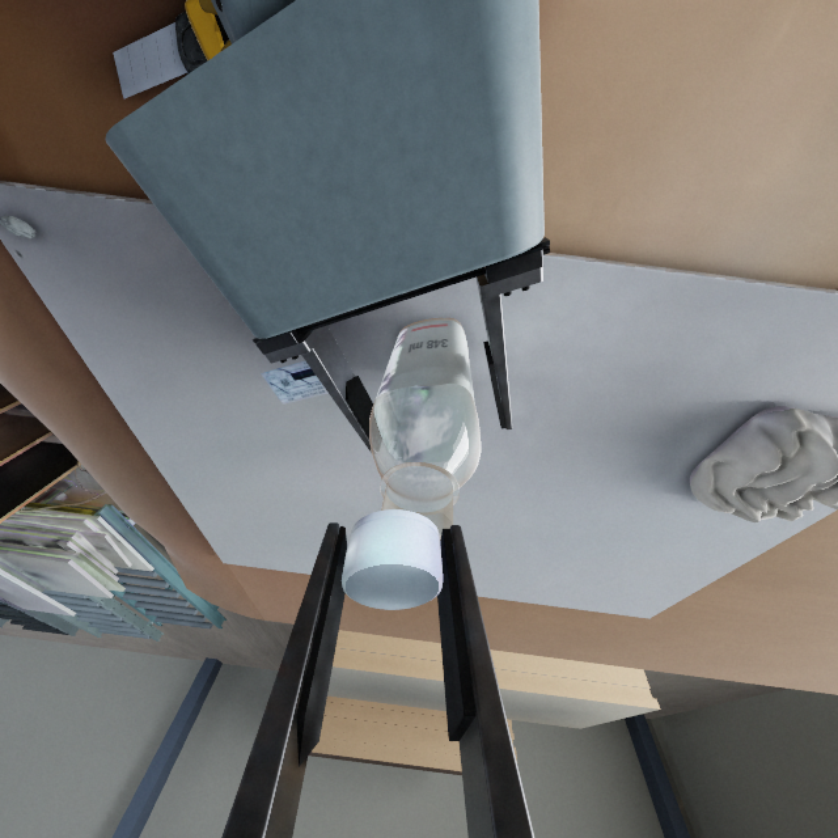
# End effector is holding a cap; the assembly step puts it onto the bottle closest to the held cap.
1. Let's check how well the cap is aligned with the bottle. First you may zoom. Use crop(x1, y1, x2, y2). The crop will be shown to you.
crop(290, 430, 500, 640)
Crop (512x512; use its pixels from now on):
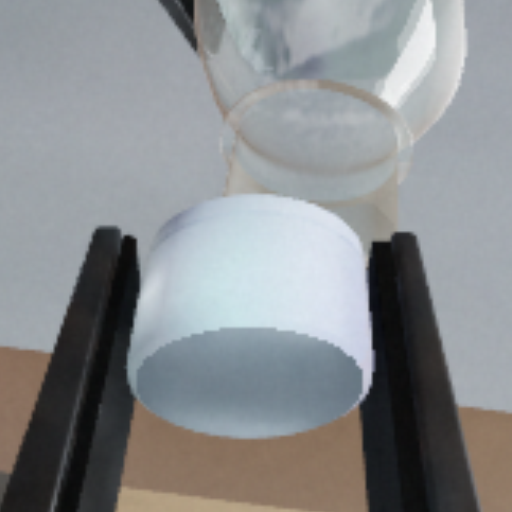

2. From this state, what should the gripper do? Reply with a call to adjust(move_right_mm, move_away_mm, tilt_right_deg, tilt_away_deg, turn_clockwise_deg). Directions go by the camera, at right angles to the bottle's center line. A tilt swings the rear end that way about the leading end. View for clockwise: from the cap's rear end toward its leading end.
adjust(8.4, -0.1, -6, 4, 0)
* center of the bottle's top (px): (307, 239)
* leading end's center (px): (256, 263)
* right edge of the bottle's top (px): (398, 250)
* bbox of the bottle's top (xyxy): [217, 184, 398, 286]
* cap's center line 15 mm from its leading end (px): (252, 350)
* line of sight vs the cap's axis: 57°
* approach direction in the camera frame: [0.08, -0.61, 0.79]
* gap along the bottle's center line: 5.7 mm
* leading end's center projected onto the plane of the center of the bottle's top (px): (261, 233)
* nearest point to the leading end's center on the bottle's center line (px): (304, 269)
